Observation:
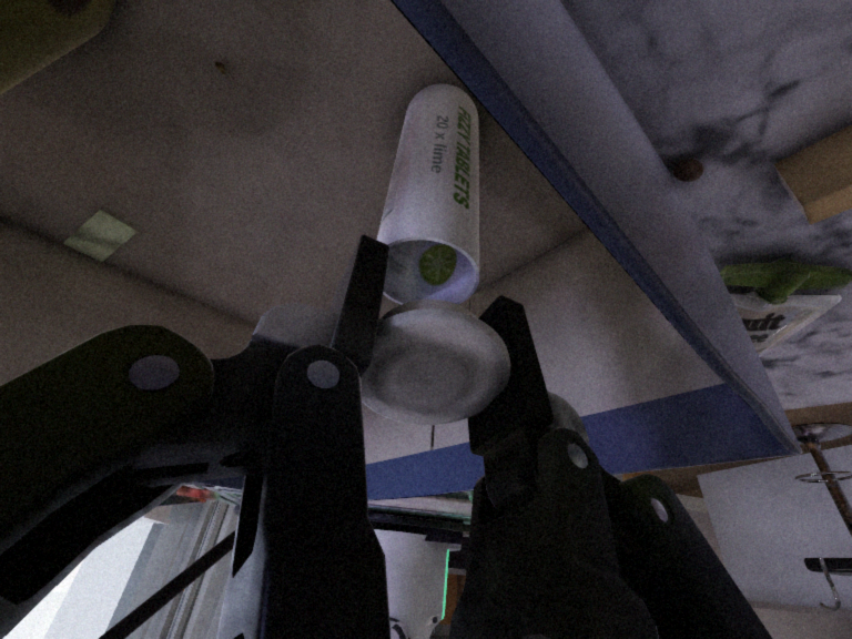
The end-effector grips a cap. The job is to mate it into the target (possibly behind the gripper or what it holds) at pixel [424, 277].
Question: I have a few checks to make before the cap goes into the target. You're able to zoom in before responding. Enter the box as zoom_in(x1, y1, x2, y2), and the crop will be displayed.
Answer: zoom_in(310, 190, 560, 440)
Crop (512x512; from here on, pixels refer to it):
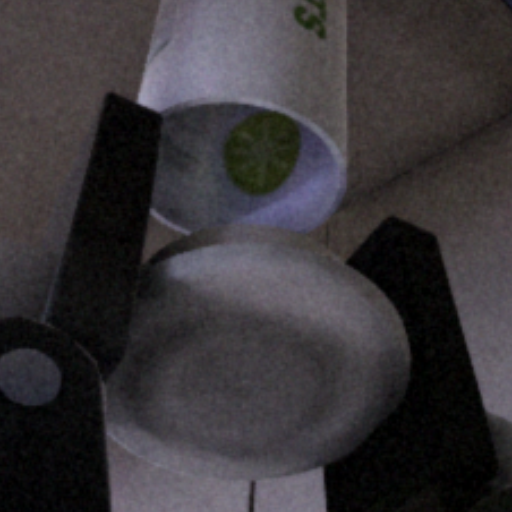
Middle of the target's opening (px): (235, 180)
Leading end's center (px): (243, 317)
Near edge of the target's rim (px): (241, 102)
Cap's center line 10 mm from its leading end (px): (245, 382)
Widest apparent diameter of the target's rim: 209 px
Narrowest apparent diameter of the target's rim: 137 px
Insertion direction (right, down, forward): [0.08, -0.82, 0.56]
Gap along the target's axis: 21.4 mm
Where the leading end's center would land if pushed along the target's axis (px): (255, 179)
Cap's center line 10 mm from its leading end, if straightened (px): (236, 396)
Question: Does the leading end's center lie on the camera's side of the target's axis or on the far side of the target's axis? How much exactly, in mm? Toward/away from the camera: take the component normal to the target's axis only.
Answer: 0.6 mm to the camera's side
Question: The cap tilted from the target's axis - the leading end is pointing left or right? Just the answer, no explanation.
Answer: Left
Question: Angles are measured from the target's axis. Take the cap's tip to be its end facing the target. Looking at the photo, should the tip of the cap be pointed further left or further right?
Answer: It should be pointed further right.
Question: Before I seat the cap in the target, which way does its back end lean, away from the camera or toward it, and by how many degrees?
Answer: Toward the camera, by 16 degrees.
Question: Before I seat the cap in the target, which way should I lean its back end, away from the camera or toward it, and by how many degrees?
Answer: Away from the camera, by 16 degrees.
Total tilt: 17°
